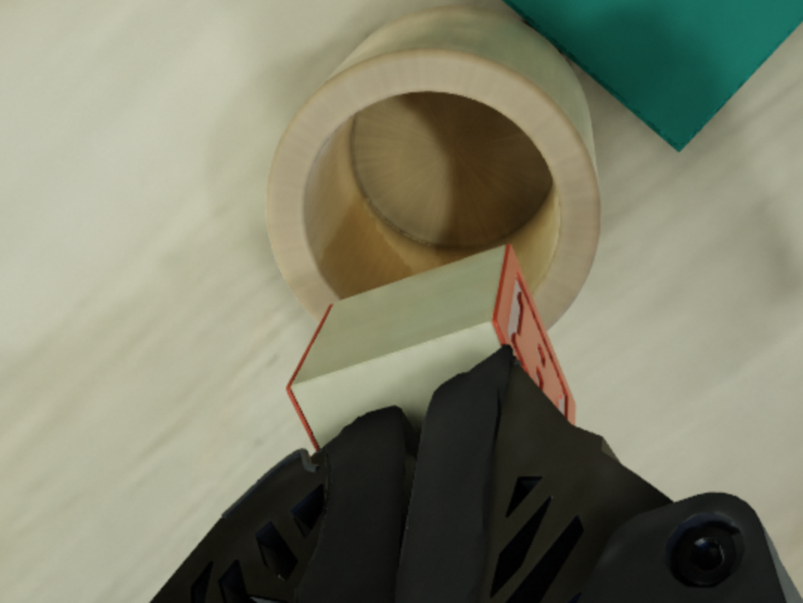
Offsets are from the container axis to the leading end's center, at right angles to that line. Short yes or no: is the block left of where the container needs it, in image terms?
No
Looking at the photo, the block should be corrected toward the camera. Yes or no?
Yes
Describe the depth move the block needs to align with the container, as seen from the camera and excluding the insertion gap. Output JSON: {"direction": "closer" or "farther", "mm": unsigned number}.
{"direction": "closer", "mm": 12.2}
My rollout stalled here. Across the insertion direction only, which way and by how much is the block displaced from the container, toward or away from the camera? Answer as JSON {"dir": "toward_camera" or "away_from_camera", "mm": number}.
{"dir": "away_from_camera", "mm": 12.2}
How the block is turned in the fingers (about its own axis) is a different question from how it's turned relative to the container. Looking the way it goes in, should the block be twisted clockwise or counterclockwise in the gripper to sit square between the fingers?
It should be twisted counterclockwise in the gripper.
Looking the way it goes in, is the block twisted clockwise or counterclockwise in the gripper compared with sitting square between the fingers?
It's twisted clockwise in the gripper.
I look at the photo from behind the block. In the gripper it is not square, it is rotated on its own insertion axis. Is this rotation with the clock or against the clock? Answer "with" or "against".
with
